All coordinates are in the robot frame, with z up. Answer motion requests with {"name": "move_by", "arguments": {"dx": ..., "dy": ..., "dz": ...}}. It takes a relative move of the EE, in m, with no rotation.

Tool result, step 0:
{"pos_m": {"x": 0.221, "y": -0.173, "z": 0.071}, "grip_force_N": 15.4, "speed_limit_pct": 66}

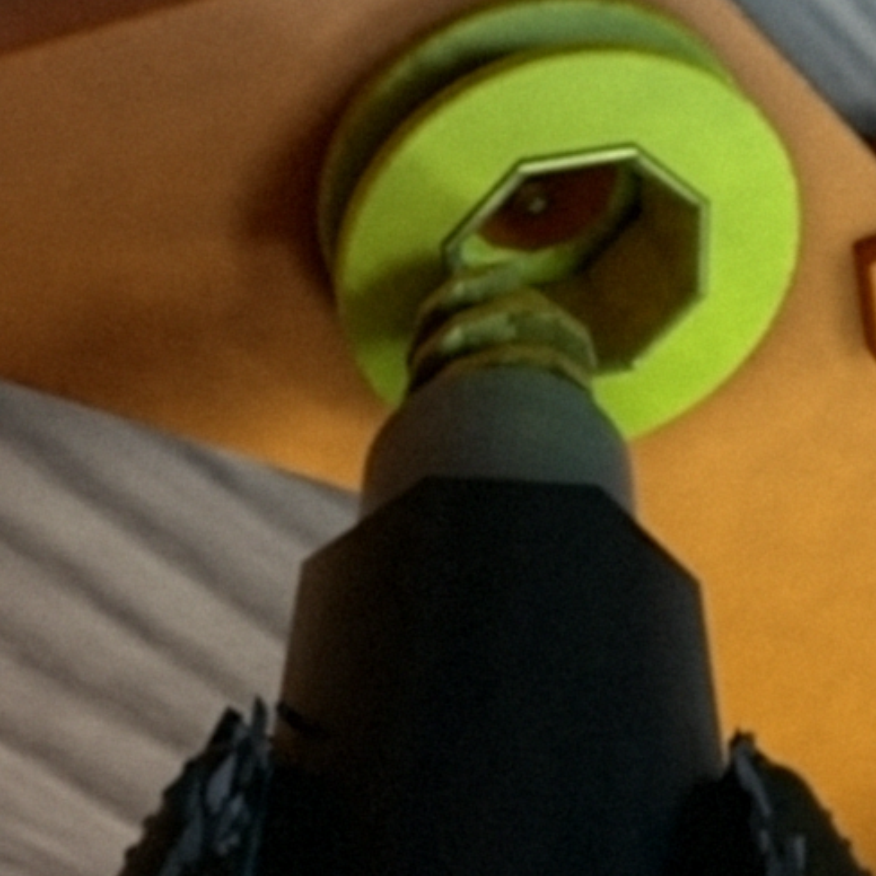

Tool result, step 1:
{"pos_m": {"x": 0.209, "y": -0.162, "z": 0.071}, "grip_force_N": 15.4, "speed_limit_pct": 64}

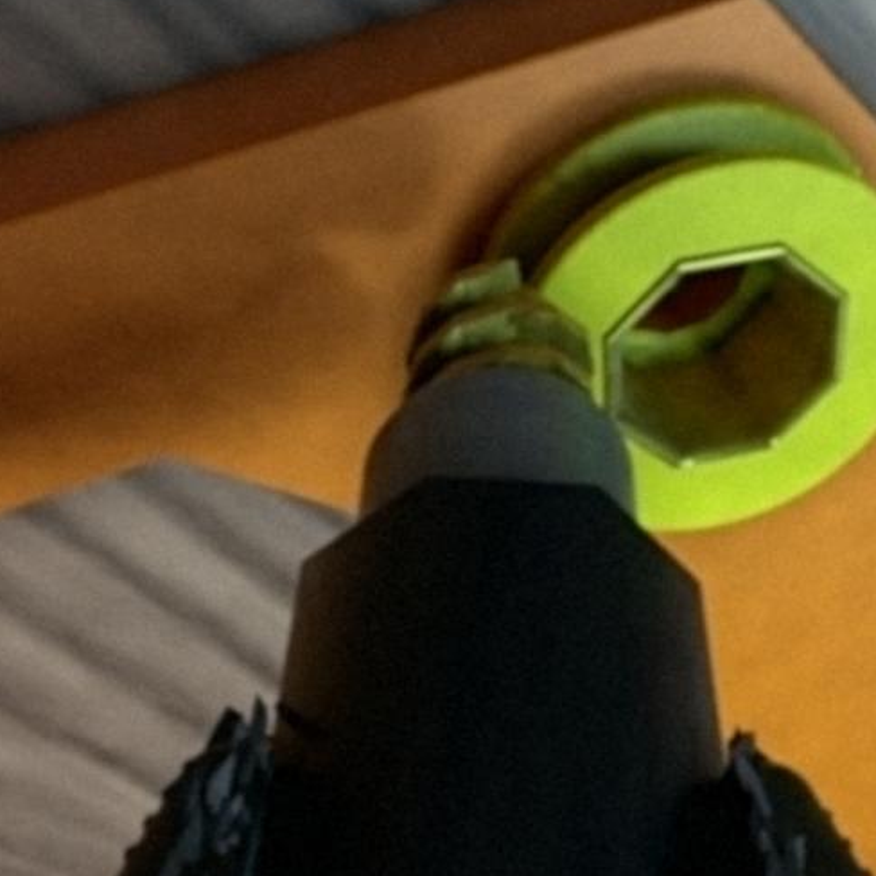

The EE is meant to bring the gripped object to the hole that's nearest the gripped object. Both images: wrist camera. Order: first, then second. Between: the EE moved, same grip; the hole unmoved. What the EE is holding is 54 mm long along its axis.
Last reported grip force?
15.4 N
